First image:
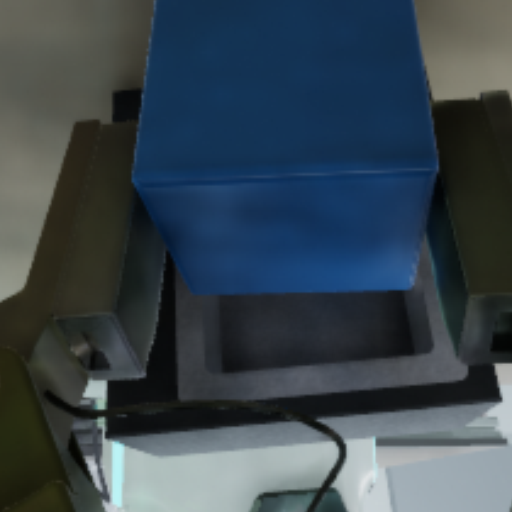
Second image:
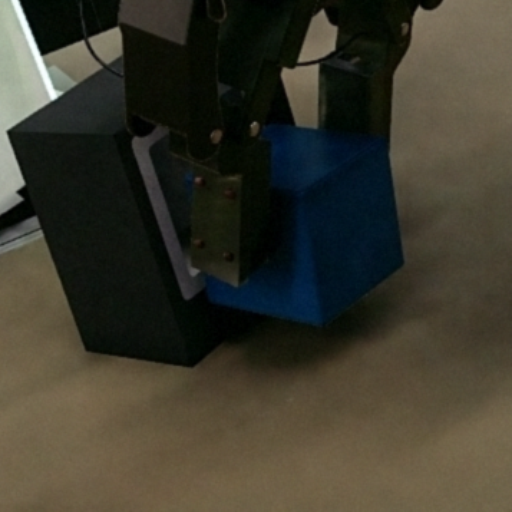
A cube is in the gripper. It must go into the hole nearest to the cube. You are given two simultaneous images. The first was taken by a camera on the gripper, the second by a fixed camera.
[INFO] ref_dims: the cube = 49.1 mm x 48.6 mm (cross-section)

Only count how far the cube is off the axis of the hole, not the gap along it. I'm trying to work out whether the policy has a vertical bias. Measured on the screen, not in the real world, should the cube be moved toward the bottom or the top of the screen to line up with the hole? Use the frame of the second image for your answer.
Top
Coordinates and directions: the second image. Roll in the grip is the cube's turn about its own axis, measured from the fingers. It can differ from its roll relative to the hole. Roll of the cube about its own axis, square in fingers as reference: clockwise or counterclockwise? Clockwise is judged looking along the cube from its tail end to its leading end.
clockwise
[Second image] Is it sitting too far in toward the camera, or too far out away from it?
Too far out away from it
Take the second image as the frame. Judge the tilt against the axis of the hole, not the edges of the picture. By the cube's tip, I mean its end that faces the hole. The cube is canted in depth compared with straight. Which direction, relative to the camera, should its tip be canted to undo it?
Away from the camera
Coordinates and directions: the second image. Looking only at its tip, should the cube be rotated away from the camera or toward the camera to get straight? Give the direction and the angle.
Away from the camera, 3°
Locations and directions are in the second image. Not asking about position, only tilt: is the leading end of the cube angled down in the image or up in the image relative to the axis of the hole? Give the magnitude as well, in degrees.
up, 4 degrees
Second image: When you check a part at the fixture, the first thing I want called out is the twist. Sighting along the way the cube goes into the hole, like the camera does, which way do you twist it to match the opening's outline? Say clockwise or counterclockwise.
counterclockwise
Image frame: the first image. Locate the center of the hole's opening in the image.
[306, 256]
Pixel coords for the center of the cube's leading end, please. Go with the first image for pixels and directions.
[298, 198]
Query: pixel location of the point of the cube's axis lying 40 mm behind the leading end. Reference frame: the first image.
[285, 91]
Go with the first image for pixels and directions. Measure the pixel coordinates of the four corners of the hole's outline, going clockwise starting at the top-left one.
[196, 174], [396, 151], [435, 353], [204, 375]
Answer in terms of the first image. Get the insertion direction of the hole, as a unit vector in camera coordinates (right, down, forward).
[0.09, 0.45, 0.89]
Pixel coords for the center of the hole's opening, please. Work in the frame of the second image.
[215, 179]
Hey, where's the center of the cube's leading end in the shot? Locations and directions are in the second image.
[238, 211]
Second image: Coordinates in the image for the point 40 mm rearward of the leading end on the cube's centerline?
[333, 227]
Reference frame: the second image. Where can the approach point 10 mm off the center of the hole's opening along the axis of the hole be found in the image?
[236, 180]
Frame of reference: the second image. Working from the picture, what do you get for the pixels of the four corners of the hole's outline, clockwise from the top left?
[147, 148], [238, 82], [277, 208], [190, 278]
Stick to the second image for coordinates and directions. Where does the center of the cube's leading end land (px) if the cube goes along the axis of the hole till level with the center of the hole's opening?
[226, 210]
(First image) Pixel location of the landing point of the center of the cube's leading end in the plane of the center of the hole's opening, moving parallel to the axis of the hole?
[299, 208]
